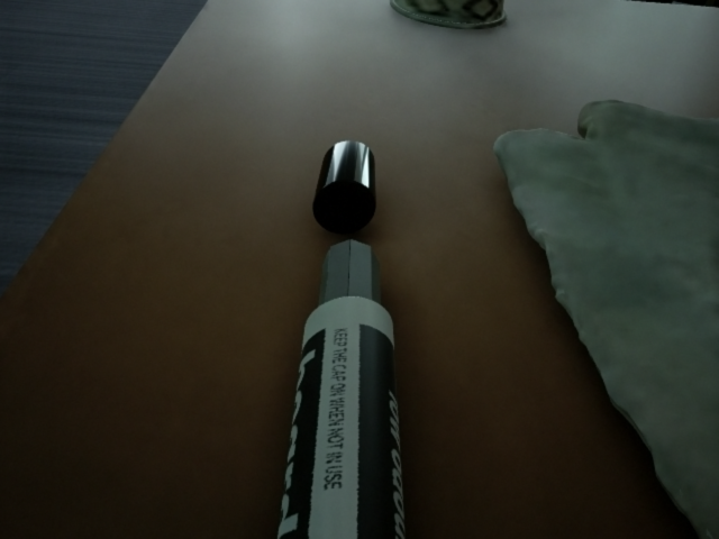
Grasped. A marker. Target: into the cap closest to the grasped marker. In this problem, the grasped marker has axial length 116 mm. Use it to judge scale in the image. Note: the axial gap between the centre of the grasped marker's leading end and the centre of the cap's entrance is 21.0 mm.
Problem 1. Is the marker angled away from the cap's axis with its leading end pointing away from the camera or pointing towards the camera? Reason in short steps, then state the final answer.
If it were straight, the marker would be seen about 39° from end-on
It's seen about 34° from end-on
Its tail end leans 39 - 34 = 5° towards the camera, so its leading end points away from the camera
Final answer: away
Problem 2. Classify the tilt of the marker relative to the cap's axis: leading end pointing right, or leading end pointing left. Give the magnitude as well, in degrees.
left, 1°
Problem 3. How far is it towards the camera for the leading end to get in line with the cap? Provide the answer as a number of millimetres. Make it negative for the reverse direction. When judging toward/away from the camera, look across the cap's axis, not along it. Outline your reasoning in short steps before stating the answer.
Leading end at (351,263), cap at (344,208)
Gap along the axis ≈ 21.0 mm
Pushed straight in, it lands at (354,214)
Its miss has a component of 5.3 px away from the camera
Scale that way ≈ 3.08 px/mm
Offset = 5.3 / 3.08 = 1.7 mm
Final answer: 1.7
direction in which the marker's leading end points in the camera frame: [0.01, -0.57, 0.82]
